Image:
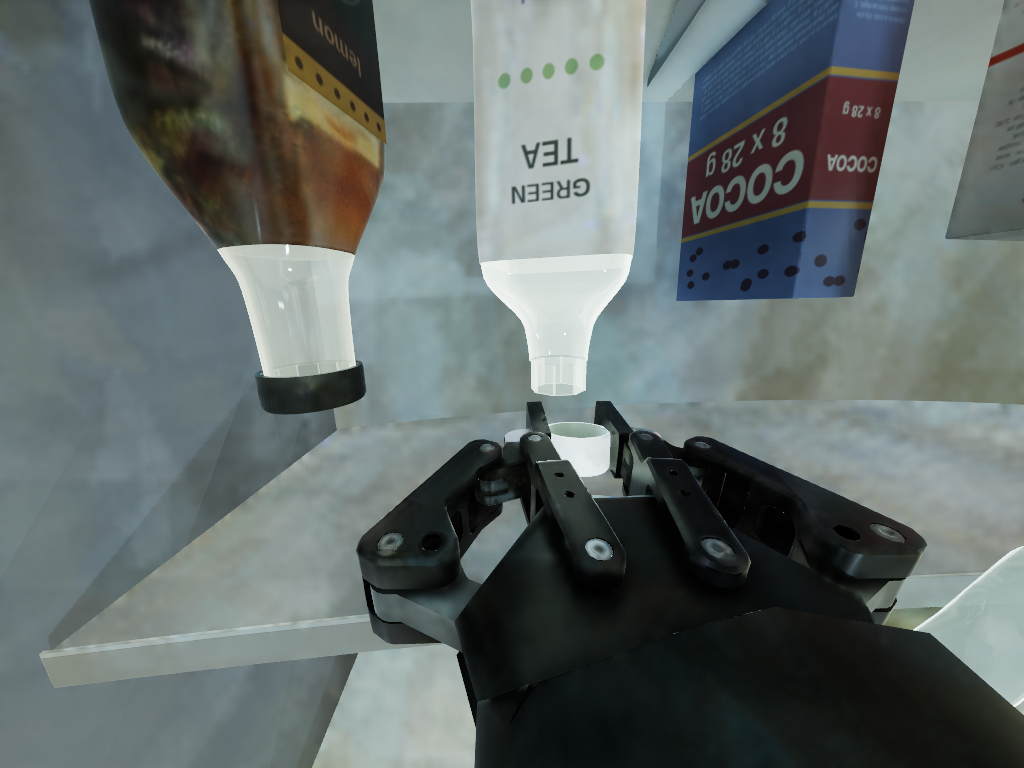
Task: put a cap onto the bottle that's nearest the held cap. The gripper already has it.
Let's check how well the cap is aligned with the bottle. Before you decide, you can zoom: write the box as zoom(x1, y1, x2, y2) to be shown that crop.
zoom(500, 340, 670, 510)
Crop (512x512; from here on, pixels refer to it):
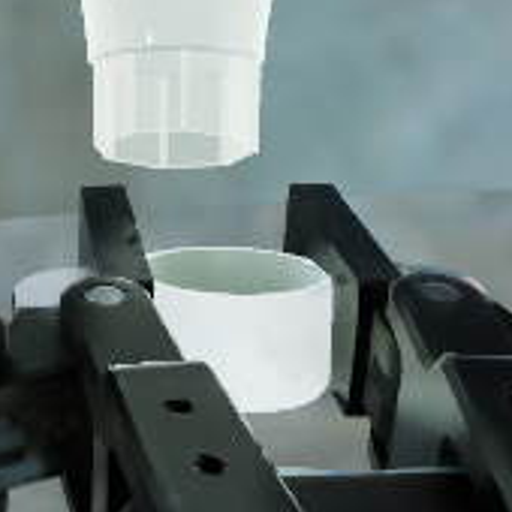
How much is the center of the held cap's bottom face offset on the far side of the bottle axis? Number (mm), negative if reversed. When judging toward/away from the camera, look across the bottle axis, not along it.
-5
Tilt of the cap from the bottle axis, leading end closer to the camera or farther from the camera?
Farther
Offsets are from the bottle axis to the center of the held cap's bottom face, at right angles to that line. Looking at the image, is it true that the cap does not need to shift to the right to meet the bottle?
Yes
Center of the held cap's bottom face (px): (228, 269)
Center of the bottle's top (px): (174, 147)
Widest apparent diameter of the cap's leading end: 205 px
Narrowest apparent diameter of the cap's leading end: 50 px
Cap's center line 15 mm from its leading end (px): (227, 365)
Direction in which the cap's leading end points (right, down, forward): [-0.01, -0.99, -0.12]
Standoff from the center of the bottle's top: 18 mm
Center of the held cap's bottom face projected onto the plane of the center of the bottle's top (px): (231, 157)
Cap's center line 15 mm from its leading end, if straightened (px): (226, 360)
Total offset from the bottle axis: 10 mm
